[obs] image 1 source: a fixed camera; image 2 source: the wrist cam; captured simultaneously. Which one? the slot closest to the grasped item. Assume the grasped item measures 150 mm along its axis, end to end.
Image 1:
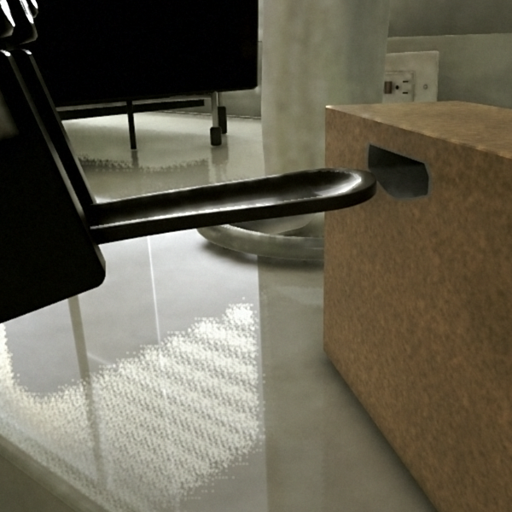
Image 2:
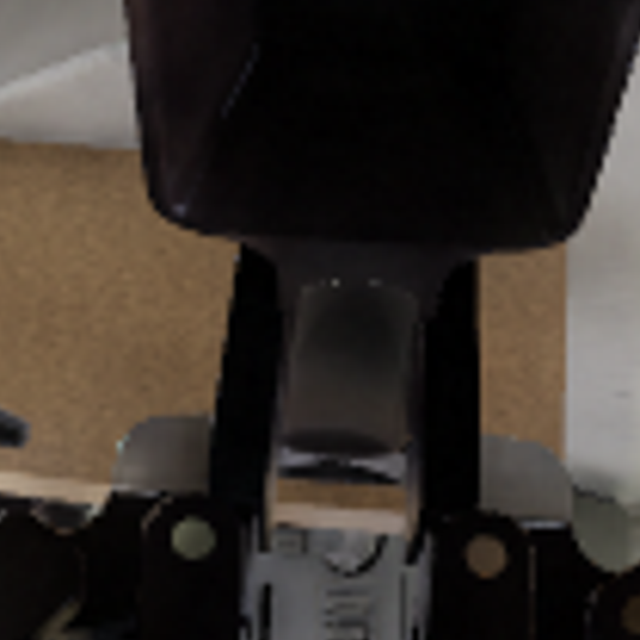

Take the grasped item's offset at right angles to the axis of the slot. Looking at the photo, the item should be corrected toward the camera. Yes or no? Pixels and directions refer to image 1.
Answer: No

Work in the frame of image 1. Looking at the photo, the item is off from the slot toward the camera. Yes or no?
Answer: Yes

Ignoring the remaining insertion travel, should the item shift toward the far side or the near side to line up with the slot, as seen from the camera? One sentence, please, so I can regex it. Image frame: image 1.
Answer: It should shift toward the far side.

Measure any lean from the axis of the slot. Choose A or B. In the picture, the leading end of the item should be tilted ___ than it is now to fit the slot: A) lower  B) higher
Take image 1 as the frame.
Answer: A
